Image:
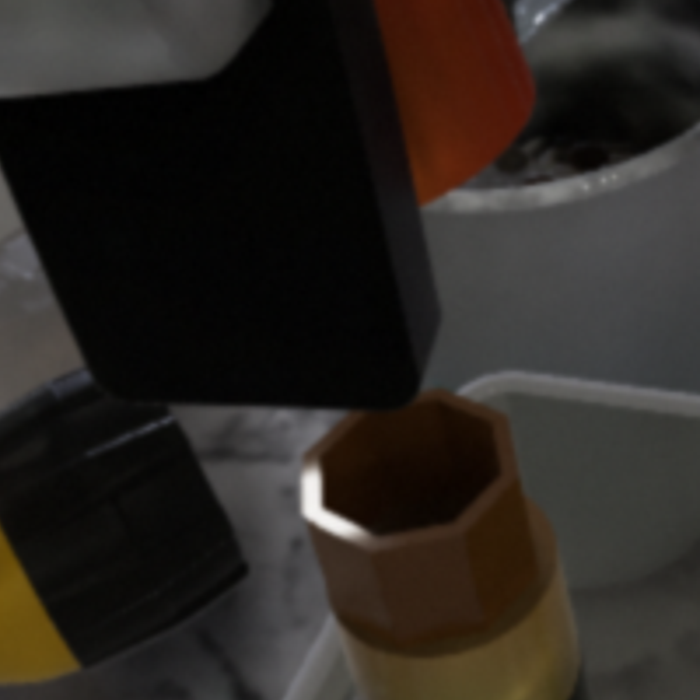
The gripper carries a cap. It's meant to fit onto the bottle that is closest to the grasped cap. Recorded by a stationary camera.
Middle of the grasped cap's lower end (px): (364, 140)
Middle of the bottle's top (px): (408, 465)
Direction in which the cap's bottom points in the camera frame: [0.30, 0.79, 0.53]
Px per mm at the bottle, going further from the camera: 8.4
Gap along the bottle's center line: 34 mm
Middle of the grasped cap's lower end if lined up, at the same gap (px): (316, 112)
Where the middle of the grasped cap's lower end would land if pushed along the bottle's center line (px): (451, 501)
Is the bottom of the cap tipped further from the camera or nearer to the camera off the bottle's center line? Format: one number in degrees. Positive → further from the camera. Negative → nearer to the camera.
-3
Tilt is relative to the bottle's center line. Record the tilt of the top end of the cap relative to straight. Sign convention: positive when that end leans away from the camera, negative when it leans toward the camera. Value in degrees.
3°
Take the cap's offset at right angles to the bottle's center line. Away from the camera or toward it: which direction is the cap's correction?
Away from the camera.
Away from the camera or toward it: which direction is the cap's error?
Toward the camera.
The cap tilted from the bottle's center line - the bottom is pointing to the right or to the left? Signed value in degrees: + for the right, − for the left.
6
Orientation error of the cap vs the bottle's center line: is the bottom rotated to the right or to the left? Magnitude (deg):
6 degrees right
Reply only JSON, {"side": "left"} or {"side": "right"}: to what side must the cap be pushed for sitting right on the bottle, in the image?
{"side": "left"}
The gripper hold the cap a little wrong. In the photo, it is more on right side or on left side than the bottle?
Right side
